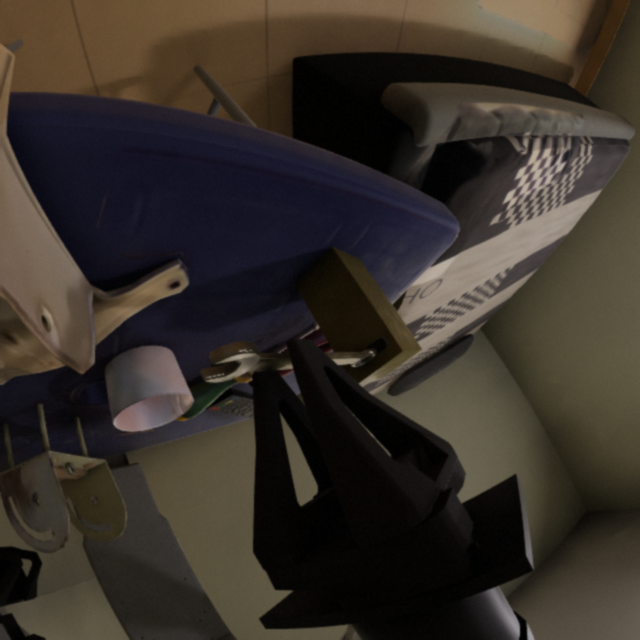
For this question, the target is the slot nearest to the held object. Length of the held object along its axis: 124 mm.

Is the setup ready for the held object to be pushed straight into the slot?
Not yet. Move the held object 4.2 mm toward the top of the picture and 1.7 mm to the near side. Then guide it straight in.
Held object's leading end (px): (369, 357)
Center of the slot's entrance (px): (372, 350)
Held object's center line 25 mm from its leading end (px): (351, 358)
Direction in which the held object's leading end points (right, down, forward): [0.56, 0.07, 0.83]
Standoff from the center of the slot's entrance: 0.6 mm
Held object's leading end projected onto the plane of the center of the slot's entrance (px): (370, 357)
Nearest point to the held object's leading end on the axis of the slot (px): (371, 350)
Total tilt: 1°
